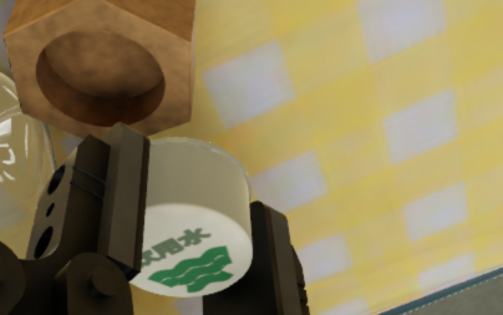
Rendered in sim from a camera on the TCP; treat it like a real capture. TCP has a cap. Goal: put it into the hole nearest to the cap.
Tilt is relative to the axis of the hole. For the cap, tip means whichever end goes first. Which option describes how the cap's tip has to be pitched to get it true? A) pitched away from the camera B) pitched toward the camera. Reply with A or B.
B
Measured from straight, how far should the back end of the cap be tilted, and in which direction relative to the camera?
4°, away from the camera
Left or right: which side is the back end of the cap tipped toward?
Right
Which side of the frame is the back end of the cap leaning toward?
Right
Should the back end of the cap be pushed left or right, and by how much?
Left, 2°
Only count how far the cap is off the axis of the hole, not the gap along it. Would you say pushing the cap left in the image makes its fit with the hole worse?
No
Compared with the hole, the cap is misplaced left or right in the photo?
Right
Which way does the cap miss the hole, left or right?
right
